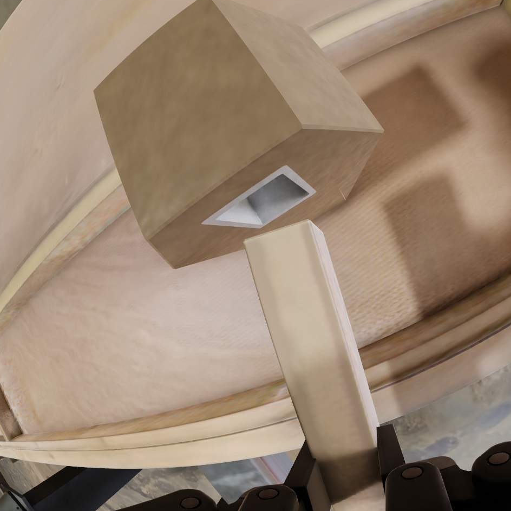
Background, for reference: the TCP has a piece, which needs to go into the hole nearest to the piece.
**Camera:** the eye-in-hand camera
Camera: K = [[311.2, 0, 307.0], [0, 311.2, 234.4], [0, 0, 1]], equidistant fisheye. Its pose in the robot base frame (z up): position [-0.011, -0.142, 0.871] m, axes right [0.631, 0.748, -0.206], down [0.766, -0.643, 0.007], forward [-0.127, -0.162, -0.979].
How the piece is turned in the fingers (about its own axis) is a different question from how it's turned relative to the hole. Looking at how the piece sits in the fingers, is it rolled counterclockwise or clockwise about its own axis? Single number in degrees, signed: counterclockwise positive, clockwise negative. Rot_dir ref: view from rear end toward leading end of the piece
1
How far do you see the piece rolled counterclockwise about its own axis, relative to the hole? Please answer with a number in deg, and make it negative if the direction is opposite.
-4
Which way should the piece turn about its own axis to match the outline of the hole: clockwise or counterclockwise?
Counterclockwise
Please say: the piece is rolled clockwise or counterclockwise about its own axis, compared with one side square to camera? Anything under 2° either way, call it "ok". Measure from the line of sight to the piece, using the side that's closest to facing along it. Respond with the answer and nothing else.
Counterclockwise
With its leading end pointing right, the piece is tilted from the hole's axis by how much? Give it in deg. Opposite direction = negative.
14
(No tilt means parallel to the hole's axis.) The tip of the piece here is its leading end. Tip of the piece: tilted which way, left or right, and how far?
14° to the right
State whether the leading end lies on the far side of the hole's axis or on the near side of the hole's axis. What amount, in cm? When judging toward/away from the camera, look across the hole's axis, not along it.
0.34 cm to the far side
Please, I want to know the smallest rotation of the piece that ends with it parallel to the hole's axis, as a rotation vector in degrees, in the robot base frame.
[1, 4, 14]
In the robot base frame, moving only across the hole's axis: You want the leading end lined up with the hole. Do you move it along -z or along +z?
+z
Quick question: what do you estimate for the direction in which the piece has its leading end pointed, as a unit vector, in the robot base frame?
[-0.92, 0.38, -0.07]
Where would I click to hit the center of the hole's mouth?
(269, 204)
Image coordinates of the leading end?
(288, 235)
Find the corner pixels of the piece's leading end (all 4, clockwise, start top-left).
(241, 240), (309, 218), (322, 231), (274, 246)
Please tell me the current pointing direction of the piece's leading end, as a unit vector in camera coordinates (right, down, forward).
[-0.28, -0.95, 0.12]
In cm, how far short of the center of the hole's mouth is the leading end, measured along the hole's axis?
1.13 cm
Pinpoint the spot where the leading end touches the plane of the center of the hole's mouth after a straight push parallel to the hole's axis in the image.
(271, 206)
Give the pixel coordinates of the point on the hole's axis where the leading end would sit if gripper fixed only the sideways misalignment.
(287, 234)
